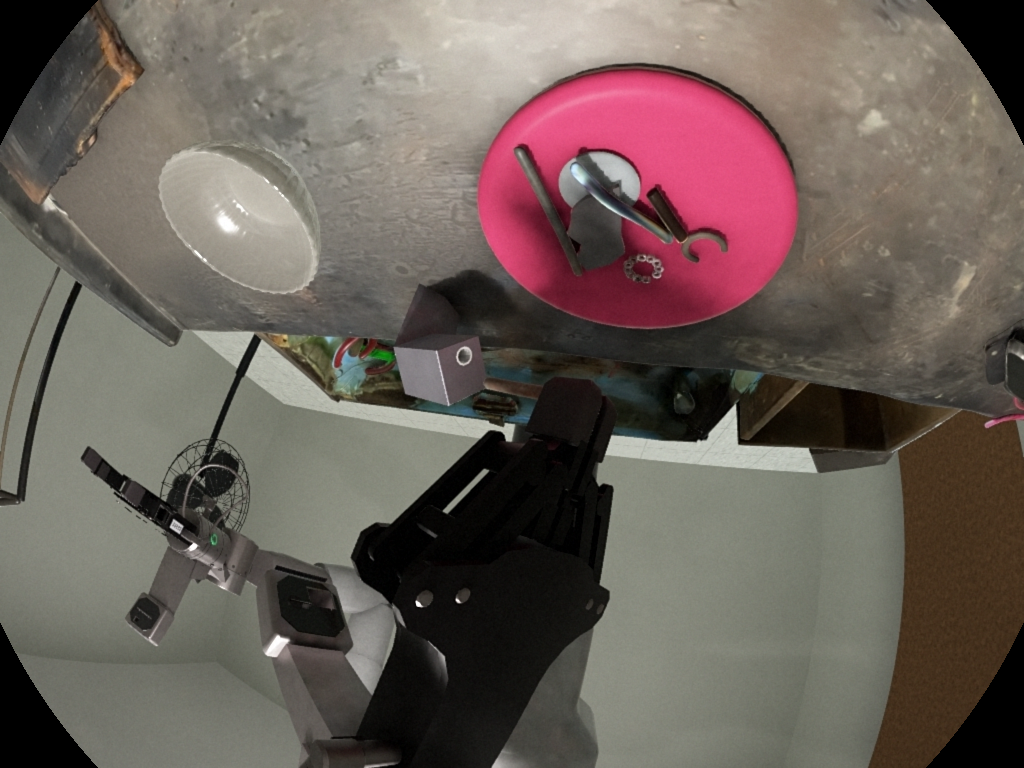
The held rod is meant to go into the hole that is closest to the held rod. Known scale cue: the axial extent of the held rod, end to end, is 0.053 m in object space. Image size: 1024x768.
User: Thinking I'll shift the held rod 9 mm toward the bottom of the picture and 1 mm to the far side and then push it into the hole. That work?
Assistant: No. That move goes the wrong way. Move the held rod 9 mm toward the top of the picture and 1 mm to the far side. Then slide it straight in.
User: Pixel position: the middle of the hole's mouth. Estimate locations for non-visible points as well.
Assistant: (464, 356)
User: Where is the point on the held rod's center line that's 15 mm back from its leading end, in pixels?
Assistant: (512, 386)
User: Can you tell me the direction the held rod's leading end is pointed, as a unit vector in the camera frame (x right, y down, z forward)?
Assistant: [-0.70, -0.12, 0.70]
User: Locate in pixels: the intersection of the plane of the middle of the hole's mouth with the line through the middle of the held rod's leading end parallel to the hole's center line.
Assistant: (459, 377)
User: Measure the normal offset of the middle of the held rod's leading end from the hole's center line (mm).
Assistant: 10
